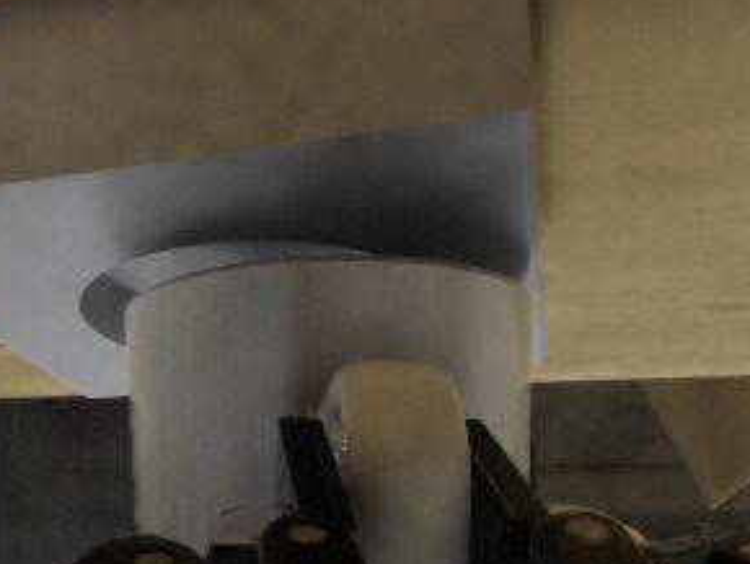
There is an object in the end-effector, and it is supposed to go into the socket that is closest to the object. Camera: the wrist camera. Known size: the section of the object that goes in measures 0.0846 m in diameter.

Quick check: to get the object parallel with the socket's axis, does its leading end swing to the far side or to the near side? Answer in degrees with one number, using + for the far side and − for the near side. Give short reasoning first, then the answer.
If it were straight, the object would be seen about 70° from end-on
It's seen about 76° from end-on
Its tail end leans 76 - 70 = 6° to the far side, so its leading end points to the near side
So: 6
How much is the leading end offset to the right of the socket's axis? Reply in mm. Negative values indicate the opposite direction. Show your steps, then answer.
Leading end at [325, 311], socket at [259, 314]
Gap along the axis ≈ 8.8 mm
Pushed straight in, it lands at [324, 272]
Its miss has a component of 65.0 px right
Scale that way ≈ 4.47 px/mm
Offset = 65.0 / 4.47 = 14.5 mm
So: 14.5
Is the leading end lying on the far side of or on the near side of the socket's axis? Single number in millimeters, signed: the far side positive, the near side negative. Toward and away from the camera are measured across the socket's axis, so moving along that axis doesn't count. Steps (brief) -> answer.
Leading end at [325, 311], socket at [259, 314]
Gap along the axis ≈ 8.8 mm
Pushed straight in, it lands at [324, 272]
Its miss has a component of 41.5 px to the near side
Scale that way ≈ 1.6 px/mm
Offset = 41.5 / 1.6 = 25.9 mm
So: -25.9
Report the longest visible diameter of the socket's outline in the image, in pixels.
362
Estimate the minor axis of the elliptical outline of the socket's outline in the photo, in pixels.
126
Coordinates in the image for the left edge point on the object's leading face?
[125, 316]
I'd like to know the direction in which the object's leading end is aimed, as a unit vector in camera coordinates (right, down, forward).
[-0.01, -0.99, 0.11]
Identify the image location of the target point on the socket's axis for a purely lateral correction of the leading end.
[259, 350]
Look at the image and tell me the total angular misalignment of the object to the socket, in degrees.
6
